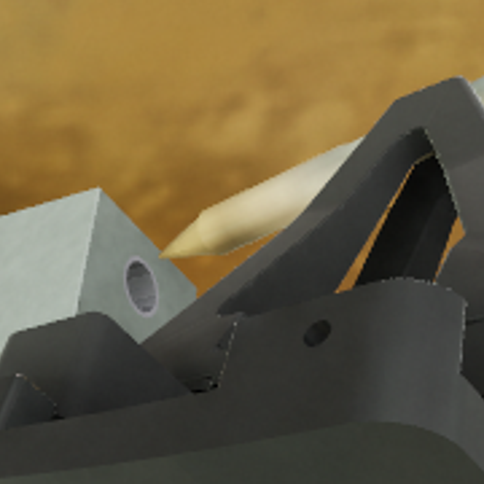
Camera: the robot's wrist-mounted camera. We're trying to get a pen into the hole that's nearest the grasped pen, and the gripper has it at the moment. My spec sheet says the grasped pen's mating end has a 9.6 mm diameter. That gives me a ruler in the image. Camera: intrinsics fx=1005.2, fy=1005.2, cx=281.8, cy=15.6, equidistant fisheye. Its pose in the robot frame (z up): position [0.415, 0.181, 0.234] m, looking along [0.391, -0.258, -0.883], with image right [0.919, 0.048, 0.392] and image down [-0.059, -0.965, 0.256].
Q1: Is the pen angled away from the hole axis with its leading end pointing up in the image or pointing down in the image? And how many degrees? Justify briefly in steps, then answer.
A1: Leading end at (160, 256)
30 mm back along its center line: (284, 199)
If it were straight, that would be at (294, 220)
The difference has a component of 22.5 px up in the image
At about 5.28 px/mm, that's 22.5 / 5.28 = 4.3 mm
Its tail end leans asin(4.3 / 30) = 8° that way, so its leading end points down in the image
=> 8° down
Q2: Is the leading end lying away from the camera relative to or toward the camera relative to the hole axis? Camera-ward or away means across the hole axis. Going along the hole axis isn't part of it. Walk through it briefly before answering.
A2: Leading end at (160, 256), hole at (141, 286)
Gap along the axis ≈ 0.8 mm
Pushed straight in, it lands at (157, 257)
Its miss has a component of 22.5 px away from the camera
Scale that way ≈ 2.55 px/mm
Offset = 22.5 / 2.55 = 8.8 mm
=> Away
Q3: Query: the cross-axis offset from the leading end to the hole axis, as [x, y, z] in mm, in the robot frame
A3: [-5.6, -1.3, 8.3]
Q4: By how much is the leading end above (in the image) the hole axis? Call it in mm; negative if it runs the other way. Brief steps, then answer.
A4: Leading end at (160, 256), hole at (141, 286)
Gap along the axis ≈ 0.8 mm
Pushed straight in, it lands at (157, 257)
Its miss has a component of 24.5 px up in the image
Scale that way ≈ 5.04 px/mm
Offset = 24.5 / 5.04 = 4.9 mm
=> 4.9
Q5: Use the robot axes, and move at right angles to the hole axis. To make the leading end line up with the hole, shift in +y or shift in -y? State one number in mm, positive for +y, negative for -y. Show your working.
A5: Move down in the image ≈ 4.9 mm, along [0.11, -0.84, 0.53]
Move away from the camera ≈ -8.8 mm, along [0.69, -0.32, -0.64]
y: 4.9 × -0.84 + -8.8 × -0.32 = -1.3 mm
=> -1.3
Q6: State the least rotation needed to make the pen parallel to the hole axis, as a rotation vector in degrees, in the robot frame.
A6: [5, -1, -6]
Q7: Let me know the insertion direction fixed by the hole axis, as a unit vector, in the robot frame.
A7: [-0.71, -0.44, -0.55]
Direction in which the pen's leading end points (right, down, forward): [-0.83, 0.46, 0.32]
